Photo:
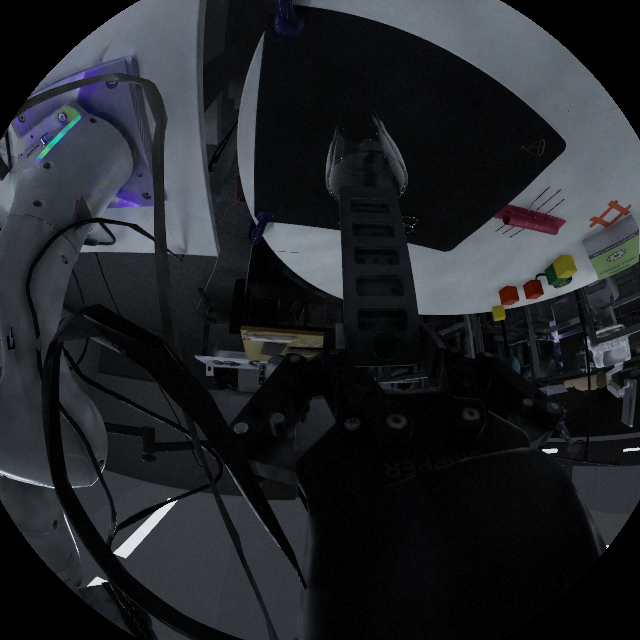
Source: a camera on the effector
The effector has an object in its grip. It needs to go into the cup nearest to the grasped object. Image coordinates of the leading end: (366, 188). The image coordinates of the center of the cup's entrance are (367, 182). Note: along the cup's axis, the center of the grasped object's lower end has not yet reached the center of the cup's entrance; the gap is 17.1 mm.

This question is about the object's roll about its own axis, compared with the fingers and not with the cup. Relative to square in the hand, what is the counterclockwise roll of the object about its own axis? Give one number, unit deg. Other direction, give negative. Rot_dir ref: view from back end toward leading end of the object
-3
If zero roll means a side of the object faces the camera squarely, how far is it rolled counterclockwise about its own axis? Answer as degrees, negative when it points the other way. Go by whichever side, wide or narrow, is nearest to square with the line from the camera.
-14
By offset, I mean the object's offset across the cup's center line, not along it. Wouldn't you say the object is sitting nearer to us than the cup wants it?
Yes
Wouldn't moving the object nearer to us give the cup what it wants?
No
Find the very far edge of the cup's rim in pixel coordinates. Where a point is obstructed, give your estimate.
(370, 207)
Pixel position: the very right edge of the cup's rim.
(404, 179)
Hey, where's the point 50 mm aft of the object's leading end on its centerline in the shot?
(373, 231)
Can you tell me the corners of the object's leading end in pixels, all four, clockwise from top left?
(342, 185), (391, 188), (390, 191), (342, 188)
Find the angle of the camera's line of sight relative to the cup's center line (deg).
42°
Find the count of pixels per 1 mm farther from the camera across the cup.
0.8
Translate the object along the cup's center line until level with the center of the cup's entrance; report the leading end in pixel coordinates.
(364, 175)
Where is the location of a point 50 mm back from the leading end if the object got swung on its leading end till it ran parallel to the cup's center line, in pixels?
(373, 232)
